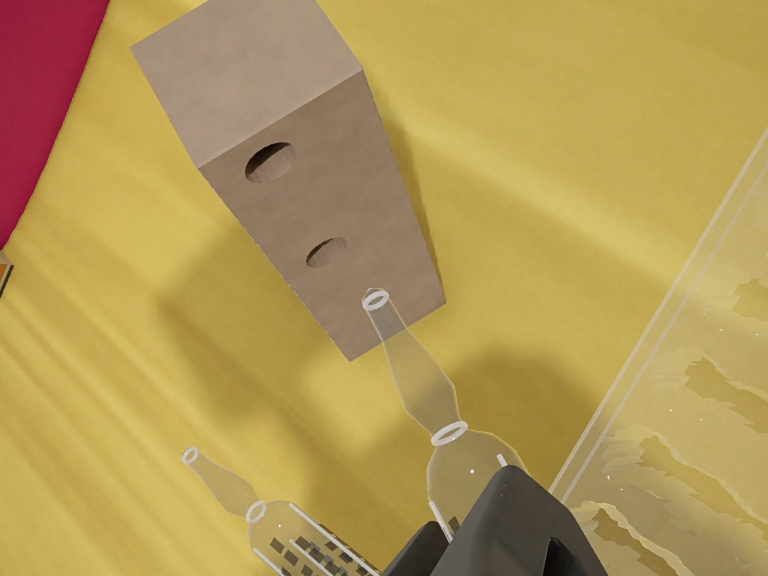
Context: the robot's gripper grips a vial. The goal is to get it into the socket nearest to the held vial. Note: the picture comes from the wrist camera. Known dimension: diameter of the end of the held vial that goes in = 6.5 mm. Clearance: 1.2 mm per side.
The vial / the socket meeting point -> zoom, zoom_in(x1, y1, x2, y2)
zoom_in(260, 180, 490, 410)
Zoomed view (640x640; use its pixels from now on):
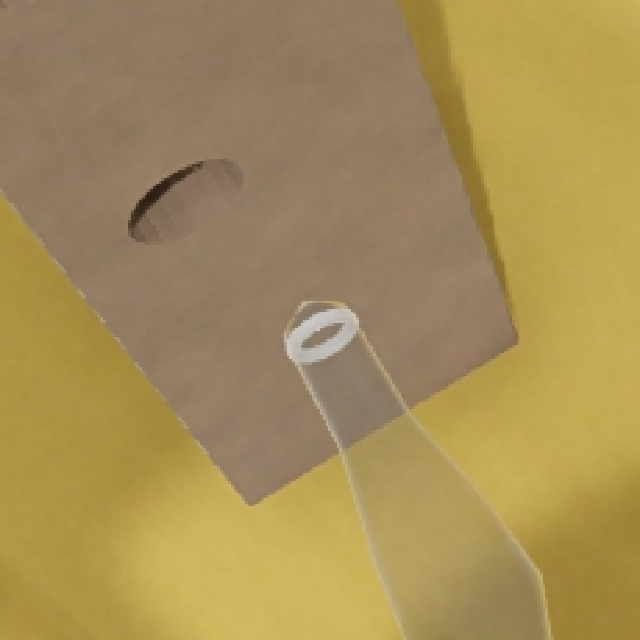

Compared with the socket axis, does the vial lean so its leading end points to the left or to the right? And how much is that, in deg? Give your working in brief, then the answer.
Leading end at (302, 301)
20 mm back along its center line: (438, 544)
If it were straight, that would be at (452, 543)
The difference has a component of 13.5 px to the left
At about 15.72 px/mm, that's 13.5 / 15.72 = 0.9 mm
Its tail end leans asin(0.9 / 20) = 3° that way, so its leading end points to the right
So: 3 deg right

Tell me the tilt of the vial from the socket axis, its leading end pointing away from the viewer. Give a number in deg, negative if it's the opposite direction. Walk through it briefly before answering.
Leading end at (302, 301)
20 mm back along its center line: (438, 544)
If it were straight, that would be at (452, 543)
The difference has a component of 5.3 px toward the viewer
At about 4.95 px/mm, that's 5.3 / 4.95 = 1.1 mm
Its tail end leans asin(1.1 / 20) = 3° that way, so its leading end points away from the viewer
So: 3

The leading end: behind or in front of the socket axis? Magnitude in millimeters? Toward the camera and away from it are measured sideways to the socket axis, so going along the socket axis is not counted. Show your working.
Leading end at (302, 301), socket at (186, 202)
Gap along the axis ≈ 9.7 mm
Pushed straight in, it lands at (235, 191)
Its miss has a component of 16.7 px away from the viewer
Scale that way ≈ 6.88 px/mm
Offset = 16.7 / 6.88 = 2.4 mm
So: 2.4 mm behind

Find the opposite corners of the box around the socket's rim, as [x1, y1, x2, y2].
[127, 159, 243, 243]

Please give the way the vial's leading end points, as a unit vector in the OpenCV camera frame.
[-0.44, -0.77, 0.46]

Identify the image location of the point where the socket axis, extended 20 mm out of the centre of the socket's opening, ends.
(328, 436)

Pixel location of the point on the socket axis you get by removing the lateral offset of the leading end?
(253, 313)
